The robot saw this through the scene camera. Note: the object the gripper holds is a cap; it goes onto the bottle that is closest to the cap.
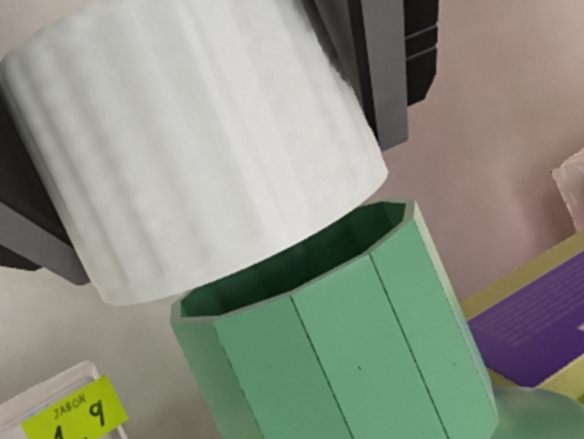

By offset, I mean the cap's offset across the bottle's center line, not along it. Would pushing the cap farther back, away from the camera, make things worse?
Yes
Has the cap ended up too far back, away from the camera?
Yes
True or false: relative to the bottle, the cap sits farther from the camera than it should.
True
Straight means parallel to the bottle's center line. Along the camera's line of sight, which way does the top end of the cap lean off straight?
Toward the camera
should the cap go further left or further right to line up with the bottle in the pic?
further right
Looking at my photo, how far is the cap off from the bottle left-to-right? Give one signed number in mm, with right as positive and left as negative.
-4.2 mm
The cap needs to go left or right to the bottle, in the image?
Right
